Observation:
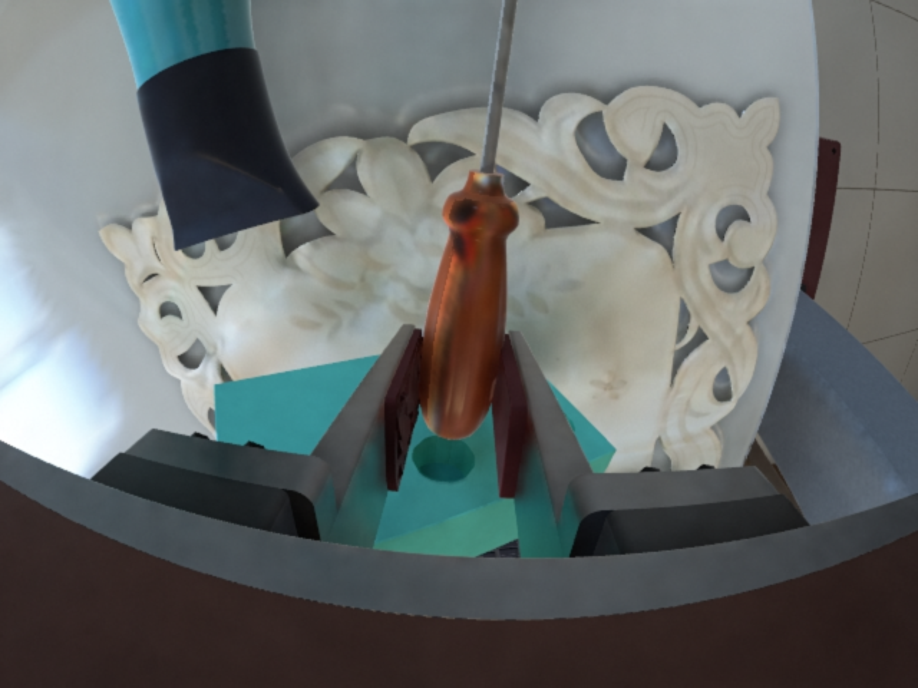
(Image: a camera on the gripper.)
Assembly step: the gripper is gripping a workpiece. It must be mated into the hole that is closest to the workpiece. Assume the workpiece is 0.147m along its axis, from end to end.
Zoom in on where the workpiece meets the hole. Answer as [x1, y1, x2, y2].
[250, 120, 690, 560]
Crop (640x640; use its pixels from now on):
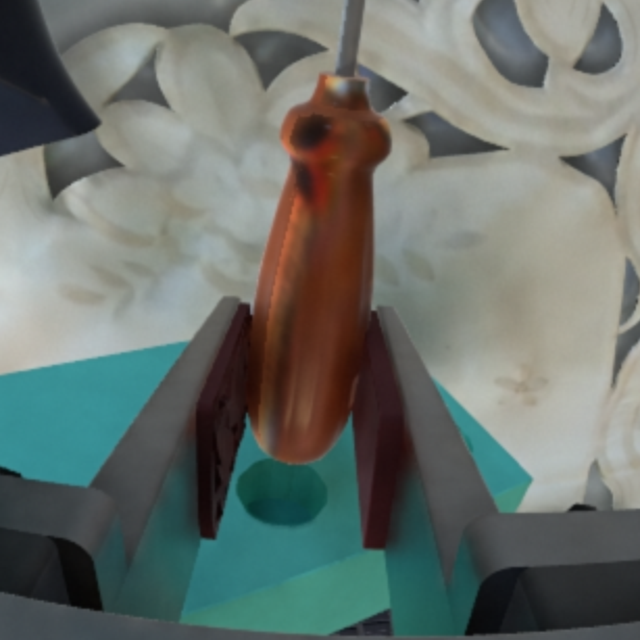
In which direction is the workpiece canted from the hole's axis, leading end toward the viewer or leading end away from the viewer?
Toward
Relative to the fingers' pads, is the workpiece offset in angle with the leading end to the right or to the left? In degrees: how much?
4° left
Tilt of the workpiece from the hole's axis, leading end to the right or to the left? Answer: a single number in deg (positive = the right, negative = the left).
1
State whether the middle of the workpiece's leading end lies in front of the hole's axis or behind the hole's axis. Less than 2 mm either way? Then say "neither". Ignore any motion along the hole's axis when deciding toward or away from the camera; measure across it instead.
In front
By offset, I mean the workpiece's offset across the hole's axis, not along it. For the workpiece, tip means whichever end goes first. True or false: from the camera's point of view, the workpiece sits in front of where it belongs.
True
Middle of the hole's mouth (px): (282, 490)
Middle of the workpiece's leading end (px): (292, 447)
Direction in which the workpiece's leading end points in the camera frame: [-0.12, 0.86, 0.50]
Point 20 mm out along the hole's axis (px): (291, 430)
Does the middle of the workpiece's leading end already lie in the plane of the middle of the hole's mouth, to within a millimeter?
No
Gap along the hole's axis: 26 mm
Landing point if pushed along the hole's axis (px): (279, 527)
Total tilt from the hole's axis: 3°
